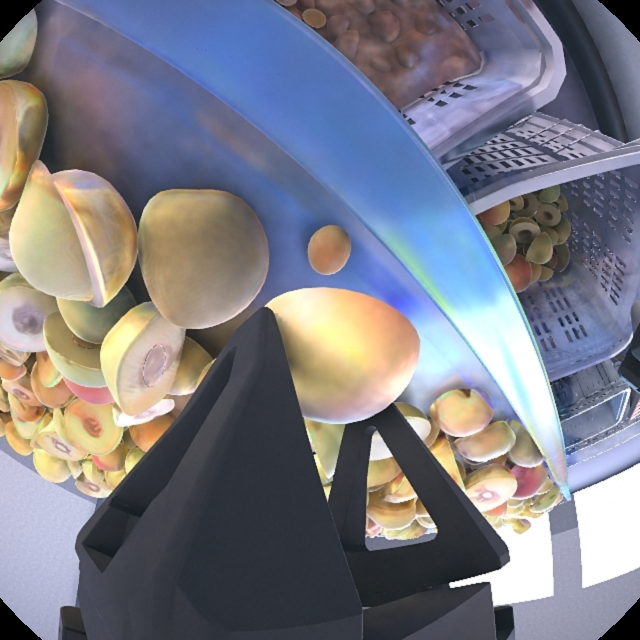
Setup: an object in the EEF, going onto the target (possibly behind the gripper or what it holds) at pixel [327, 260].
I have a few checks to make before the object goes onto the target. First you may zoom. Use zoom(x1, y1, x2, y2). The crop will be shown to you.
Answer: zoom(210, 180, 510, 480)
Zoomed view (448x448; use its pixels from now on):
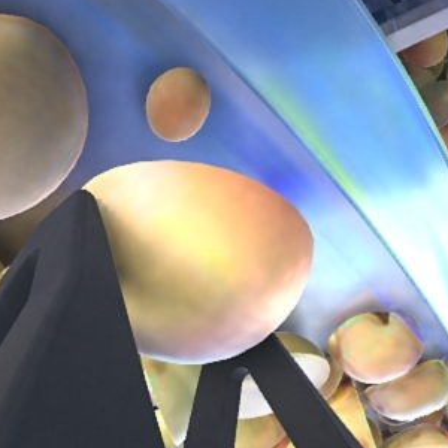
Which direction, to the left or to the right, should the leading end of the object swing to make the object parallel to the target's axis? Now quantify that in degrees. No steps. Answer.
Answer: 5 degrees left
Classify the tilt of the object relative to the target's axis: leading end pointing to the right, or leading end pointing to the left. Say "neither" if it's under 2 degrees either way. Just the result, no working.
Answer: right
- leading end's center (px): [188, 247]
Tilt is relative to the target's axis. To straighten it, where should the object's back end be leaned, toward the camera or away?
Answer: It should be leaned toward the camera.
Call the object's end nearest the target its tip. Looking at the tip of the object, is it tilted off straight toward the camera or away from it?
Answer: Toward
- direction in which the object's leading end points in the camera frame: [0.17, -0.78, 0.61]
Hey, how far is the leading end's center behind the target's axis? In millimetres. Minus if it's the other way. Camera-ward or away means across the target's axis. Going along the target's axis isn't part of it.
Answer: +10.4
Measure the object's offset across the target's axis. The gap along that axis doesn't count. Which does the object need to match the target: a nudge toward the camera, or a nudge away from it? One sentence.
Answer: It needs a nudge toward the camera.
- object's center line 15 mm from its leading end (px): [178, 307]
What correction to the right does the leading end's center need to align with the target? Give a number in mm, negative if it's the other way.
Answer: -5.5
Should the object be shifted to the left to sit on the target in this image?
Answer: Yes
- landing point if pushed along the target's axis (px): [193, 152]
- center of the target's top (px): [176, 120]
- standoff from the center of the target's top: 34.1 mm
